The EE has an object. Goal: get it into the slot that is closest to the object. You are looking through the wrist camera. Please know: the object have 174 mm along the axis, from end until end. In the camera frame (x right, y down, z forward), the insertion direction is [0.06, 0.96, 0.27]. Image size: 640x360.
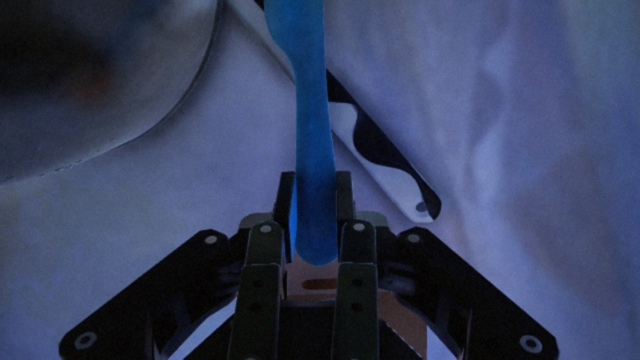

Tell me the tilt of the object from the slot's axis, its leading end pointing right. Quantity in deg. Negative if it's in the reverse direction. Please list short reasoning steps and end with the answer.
Leading end at [319, 266]
50 mm back along its center line: [314, 162]
If it were straight, that would be at [312, 163]
The difference has a component of 2.4 px right
At about 2.26 px/mm, that's 2.4 / 2.26 = 1.1 mm
Its back end leans asin(1.1 / 50) = 1° that way, so its leading end points left
So: -1

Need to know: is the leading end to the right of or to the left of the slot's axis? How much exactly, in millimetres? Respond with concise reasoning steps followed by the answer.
Leading end at [319, 266], slot at [327, 283]
Gap along the axis ≈ 9.2 mm
Pushed straight in, it lands at [320, 283]
Its miss has a component of 6.6 px left
Scale that way ≈ 2.1 px/mm
Offset = 6.6 / 2.1 = 3.1 mm
So: 3.1 mm left

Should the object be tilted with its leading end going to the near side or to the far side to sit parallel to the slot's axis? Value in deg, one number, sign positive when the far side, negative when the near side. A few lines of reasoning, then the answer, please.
Leading end at [319, 266]
50 mm back along its center line: [314, 162]
If it were straight, that would be at [312, 163]
The difference has a component of 1.0 px to the far side
At about 0.53 px/mm, that's 1.0 / 0.53 = 1.9 mm
Its back end leans asin(1.9 / 50) = 2° that way, so its leading end points to the near side
So: 2
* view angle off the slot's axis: 61°
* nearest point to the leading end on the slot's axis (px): [325, 266]
